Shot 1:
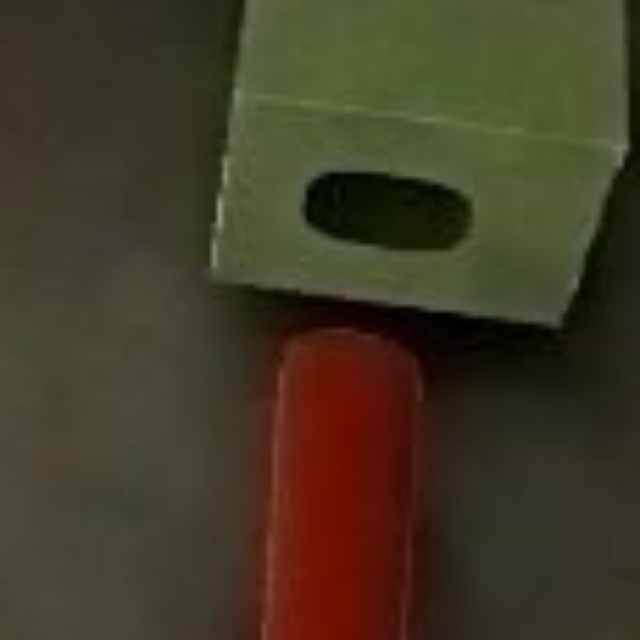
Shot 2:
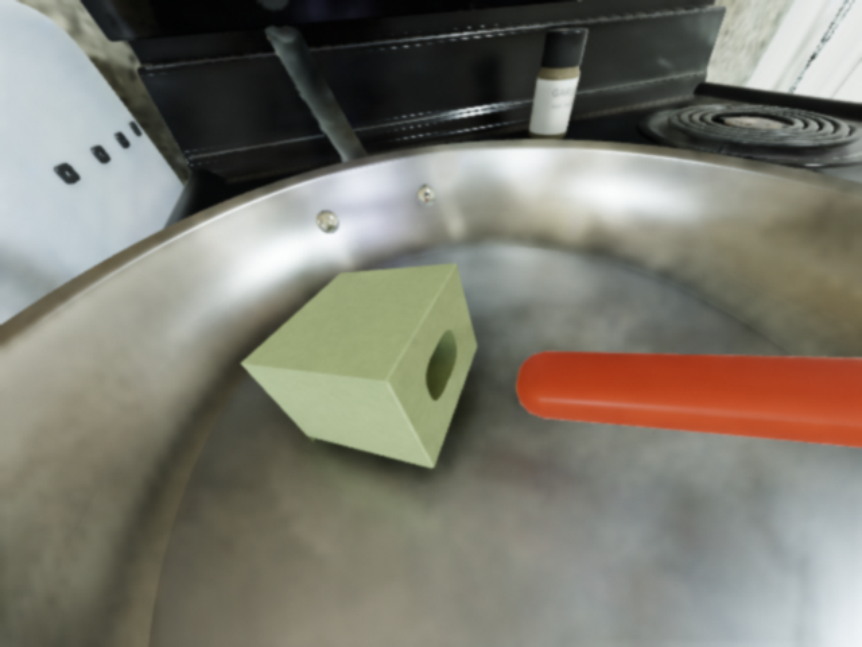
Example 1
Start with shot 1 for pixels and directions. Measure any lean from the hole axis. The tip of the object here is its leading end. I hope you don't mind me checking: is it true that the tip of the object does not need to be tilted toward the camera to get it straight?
No

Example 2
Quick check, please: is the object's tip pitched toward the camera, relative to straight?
No

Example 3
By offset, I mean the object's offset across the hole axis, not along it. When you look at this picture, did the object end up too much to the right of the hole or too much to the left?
left

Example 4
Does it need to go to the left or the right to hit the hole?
right
